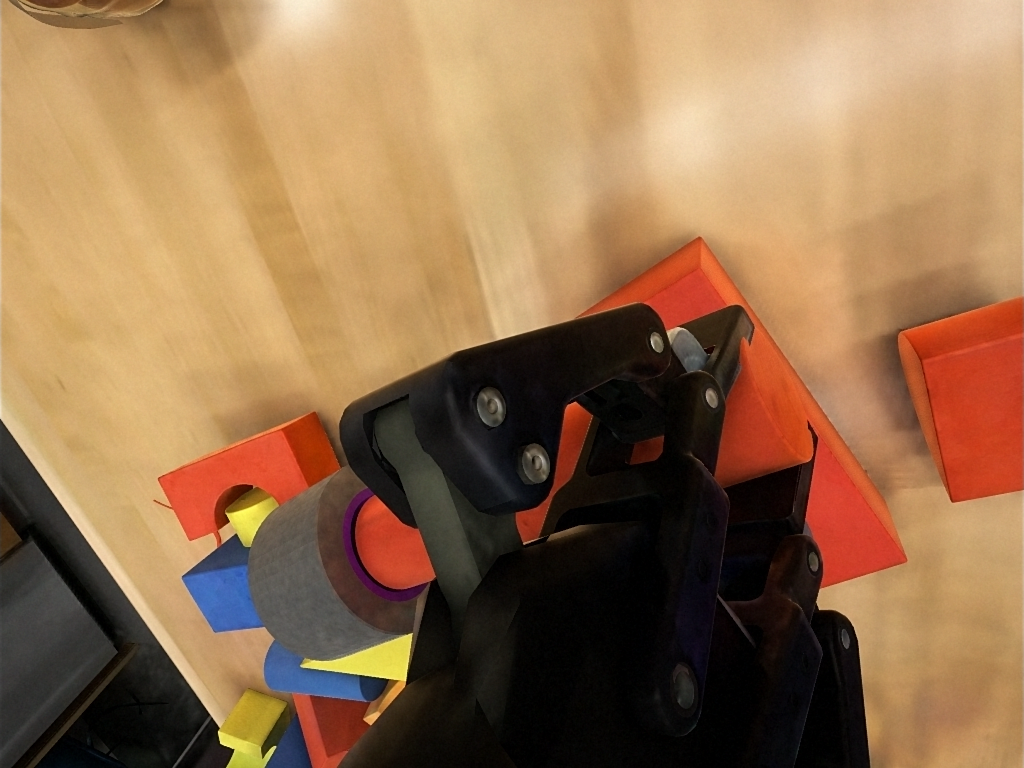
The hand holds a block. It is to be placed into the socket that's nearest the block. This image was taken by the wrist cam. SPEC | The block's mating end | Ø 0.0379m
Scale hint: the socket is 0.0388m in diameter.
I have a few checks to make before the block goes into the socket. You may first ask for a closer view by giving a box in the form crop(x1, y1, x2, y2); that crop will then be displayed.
crop(260, 190, 810, 740)
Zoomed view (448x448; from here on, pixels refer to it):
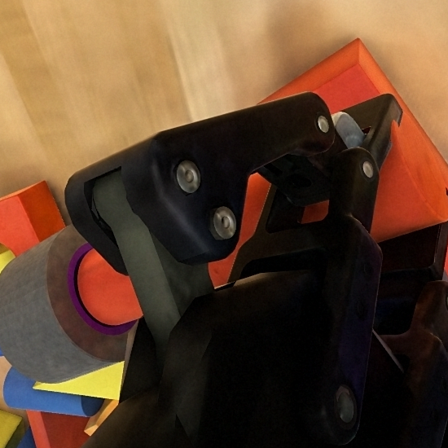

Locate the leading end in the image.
[110, 284]

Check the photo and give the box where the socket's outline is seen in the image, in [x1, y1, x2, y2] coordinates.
[73, 247, 137, 327]

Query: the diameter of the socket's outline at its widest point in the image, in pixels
83 px

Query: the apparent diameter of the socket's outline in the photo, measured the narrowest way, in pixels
60 px

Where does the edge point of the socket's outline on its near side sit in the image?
[77, 300]

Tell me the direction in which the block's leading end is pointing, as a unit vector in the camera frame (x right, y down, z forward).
[-0.74, 0.38, 0.55]

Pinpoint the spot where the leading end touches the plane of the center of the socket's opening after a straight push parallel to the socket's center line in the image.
[106, 286]

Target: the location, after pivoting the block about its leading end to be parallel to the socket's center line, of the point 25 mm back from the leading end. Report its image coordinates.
[147, 266]

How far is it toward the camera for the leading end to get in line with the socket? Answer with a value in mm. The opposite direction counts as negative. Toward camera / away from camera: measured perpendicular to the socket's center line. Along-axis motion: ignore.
-0.2

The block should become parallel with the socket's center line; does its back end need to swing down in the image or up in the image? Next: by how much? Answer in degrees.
up, 2.9 degrees

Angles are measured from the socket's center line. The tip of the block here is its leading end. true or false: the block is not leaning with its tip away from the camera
false
